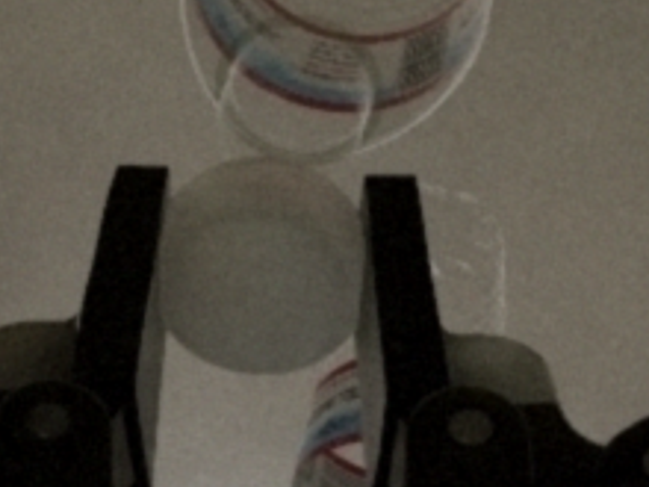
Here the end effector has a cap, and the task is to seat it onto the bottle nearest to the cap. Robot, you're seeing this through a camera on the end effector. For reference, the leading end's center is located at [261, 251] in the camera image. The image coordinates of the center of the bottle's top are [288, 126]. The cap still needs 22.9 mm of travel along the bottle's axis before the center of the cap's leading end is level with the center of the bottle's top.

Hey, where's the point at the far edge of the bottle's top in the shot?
[270, 183]
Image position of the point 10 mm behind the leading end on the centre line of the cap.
[261, 286]
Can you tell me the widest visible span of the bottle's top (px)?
147 px
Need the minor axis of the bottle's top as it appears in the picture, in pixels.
122 px
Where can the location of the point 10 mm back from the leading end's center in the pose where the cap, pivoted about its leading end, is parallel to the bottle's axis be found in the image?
[246, 299]
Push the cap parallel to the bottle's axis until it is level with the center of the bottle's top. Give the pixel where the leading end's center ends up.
[289, 159]
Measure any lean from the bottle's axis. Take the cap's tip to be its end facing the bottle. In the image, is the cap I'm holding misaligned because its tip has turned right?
No
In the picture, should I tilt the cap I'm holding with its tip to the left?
No
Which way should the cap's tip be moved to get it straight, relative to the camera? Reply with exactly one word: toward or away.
toward
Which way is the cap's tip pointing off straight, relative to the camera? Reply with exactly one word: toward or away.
away
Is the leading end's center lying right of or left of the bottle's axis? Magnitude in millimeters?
Right, 1.7 mm
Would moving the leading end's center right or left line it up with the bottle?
Left
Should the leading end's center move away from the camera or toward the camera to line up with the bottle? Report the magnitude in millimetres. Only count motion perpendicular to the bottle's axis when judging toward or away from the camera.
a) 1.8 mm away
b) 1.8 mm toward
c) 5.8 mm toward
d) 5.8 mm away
c
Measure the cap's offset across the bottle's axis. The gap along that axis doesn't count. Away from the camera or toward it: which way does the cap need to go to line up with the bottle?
toward
